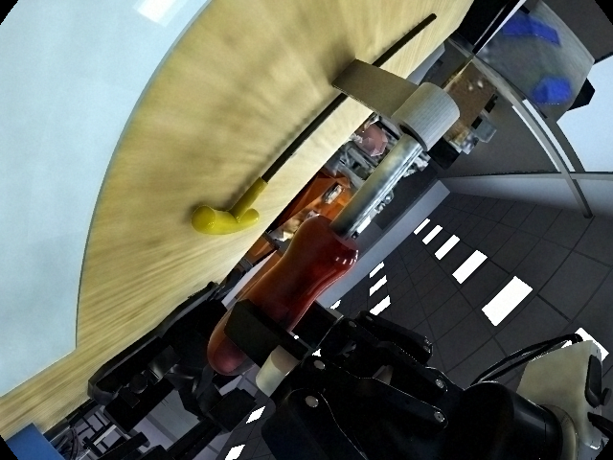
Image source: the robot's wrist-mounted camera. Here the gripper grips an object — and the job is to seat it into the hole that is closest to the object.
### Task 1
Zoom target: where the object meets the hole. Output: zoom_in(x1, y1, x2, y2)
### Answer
zoom_in(350, 110, 450, 210)
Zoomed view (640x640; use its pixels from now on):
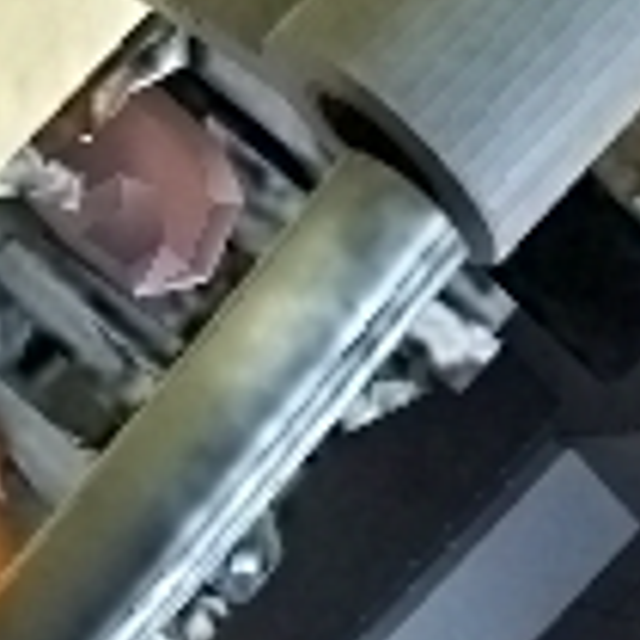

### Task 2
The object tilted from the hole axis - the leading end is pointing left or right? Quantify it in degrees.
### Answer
Left, 4°

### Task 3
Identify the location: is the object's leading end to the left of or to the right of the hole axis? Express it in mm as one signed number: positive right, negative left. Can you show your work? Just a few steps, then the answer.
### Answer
Leading end at [408, 201], hole at [379, 153]
Gap along the axis ≈ 2.1 mm
Pushed straight in, it lands at [428, 179]
Its miss has a component of 54.3 px right
Scale that way ≈ 15.4 px/mm
Offset = 54.3 / 15.4 = 3.5 mm
Answer: 3.5

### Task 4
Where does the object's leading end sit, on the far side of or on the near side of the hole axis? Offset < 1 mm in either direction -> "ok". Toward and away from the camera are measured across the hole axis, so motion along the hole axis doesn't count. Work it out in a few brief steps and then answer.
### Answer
Leading end at [408, 201], hole at [379, 153]
Gap along the axis ≈ 2.1 mm
Pushed straight in, it lands at [428, 179]
Its miss has a component of 16.1 px to the near side
Scale that way ≈ 3.68 px/mm
Offset = 16.1 / 3.68 = 4.4 mm
Answer: Near side
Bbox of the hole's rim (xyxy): [317, 94, 440, 213]
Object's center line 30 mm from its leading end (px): [119, 553]
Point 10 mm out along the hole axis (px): [282, 257]
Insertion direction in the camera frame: [0.66, -0.69, -0.30]
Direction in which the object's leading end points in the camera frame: [0.61, -0.74, -0.30]
